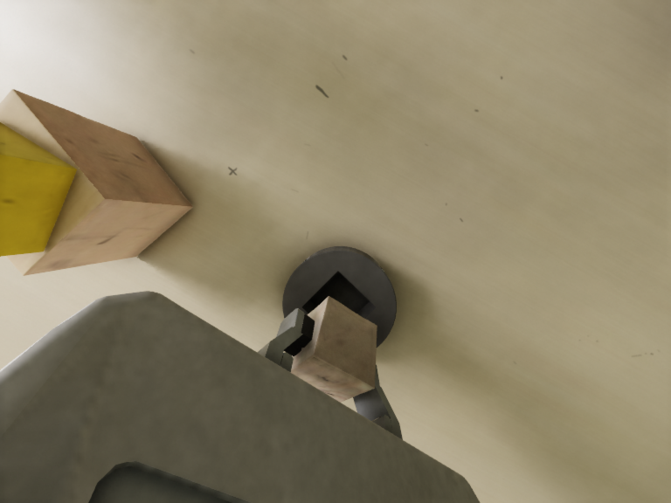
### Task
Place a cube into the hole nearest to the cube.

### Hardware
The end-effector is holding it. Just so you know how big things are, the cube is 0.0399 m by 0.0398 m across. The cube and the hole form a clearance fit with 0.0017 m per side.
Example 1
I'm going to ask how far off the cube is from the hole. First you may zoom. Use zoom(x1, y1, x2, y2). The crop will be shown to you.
zoom(250, 220, 420, 390)
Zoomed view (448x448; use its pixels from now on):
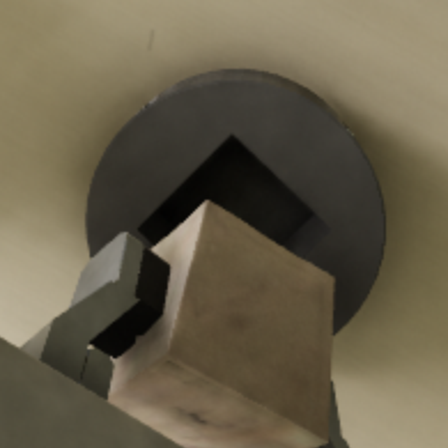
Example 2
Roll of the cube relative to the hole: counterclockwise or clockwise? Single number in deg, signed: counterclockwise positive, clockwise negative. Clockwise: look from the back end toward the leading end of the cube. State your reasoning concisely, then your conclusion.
Across its leading end, its midline runs from (164, 236) to (285, 308)
Matched to the hole, that would run from (168, 233) to (281, 311)
So it's rolled about 5° counterclockwise
Answer: 5
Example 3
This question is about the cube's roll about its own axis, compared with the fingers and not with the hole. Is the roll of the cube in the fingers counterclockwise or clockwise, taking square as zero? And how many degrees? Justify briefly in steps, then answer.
Across its leading end, its midline runs from (164, 236) to (285, 308)
Square in the fingers, that would run from (170, 231) to (279, 312)
So it's rolled about 8° counterclockwise
Answer: counterclockwise, 8°
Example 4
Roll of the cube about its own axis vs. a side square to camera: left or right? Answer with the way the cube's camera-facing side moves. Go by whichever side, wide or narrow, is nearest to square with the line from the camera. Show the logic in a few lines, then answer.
Across its leading end, its midline runs from (164, 236) to (285, 308)
Square to the camera, that would run from (153, 257) to (301, 290)
So it's rolled about 28° right
Answer: right
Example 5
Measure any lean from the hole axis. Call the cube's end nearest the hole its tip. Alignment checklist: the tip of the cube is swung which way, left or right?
right
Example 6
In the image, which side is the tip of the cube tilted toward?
Right
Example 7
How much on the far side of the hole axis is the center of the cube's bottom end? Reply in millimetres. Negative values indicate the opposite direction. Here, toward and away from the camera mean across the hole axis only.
0.7
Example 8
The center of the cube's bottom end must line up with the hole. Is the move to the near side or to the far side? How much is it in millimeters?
near side, 0.7 mm
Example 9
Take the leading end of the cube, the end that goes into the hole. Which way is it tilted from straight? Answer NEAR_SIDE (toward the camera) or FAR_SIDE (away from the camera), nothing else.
NEAR_SIDE
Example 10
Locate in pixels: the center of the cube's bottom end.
(226, 273)
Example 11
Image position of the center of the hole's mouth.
(233, 229)
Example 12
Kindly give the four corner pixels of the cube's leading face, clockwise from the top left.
(127, 269), (207, 197), (335, 277), (242, 335)
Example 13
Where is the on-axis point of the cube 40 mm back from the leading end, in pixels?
(195, 429)
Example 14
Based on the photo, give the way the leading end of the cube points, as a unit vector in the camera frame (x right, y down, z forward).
[0.17, -0.58, 0.80]
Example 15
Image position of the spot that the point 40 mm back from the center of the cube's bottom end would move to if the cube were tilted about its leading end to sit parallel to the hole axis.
(215, 361)
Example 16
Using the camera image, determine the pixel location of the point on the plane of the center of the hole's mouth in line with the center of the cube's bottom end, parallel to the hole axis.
(232, 231)
